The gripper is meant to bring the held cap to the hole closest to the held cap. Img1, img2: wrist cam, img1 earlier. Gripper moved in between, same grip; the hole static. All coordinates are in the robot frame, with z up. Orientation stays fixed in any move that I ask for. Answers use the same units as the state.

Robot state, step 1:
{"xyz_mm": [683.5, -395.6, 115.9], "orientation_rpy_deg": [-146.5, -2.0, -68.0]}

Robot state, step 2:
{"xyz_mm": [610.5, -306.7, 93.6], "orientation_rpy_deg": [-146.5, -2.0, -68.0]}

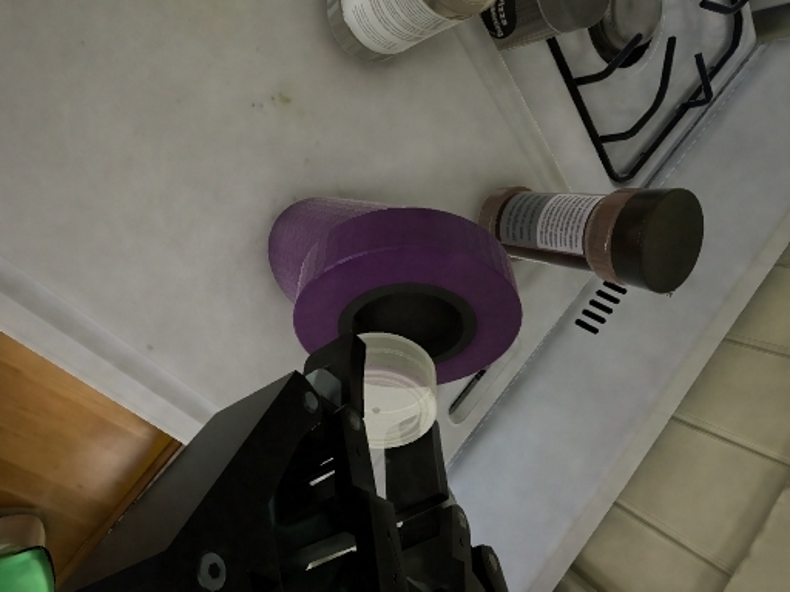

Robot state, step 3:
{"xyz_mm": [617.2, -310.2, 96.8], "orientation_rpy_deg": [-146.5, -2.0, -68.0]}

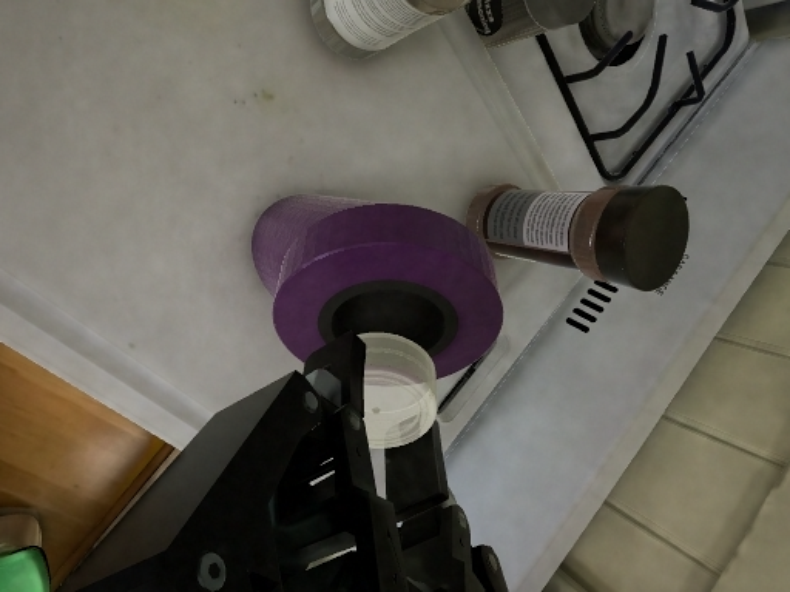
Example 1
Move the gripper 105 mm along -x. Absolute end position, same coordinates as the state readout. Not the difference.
[512.2, -310.2, 96.8]

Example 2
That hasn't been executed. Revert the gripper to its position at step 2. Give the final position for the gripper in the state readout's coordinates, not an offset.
[610.5, -306.7, 93.6]
